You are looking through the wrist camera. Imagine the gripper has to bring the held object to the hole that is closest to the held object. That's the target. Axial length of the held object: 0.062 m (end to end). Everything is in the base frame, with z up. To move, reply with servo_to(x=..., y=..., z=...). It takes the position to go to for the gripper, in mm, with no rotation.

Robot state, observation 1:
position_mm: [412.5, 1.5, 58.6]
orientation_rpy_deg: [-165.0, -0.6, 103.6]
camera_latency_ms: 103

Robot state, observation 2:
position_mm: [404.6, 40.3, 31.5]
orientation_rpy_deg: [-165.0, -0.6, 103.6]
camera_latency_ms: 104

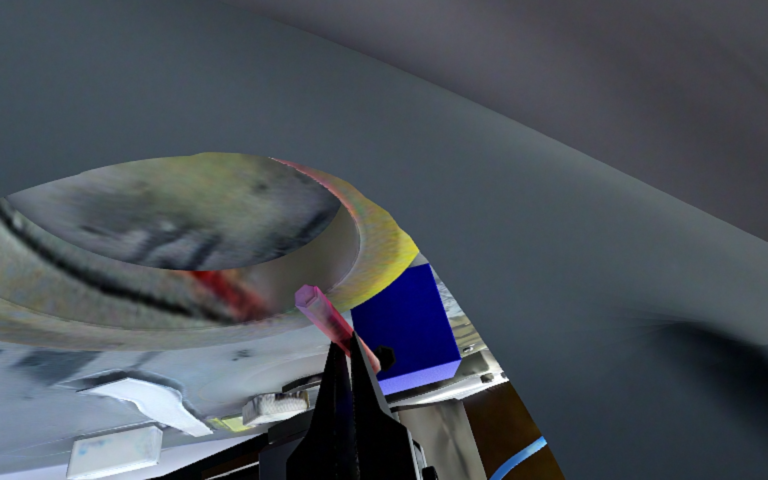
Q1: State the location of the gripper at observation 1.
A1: [412.5, 1.5, 58.6]
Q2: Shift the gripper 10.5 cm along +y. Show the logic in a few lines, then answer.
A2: Now at [404.6, 40.3, 31.5]
Move by [0.0, 105.0, 0.0]
x: 404.6 + 0.0 = 404.6
y: 40.3 + 105.0 = 145.3
z: 31.5 + 0.0 = 31.5
Answer: servo_to(x=404.6, y=145.3, z=31.5)
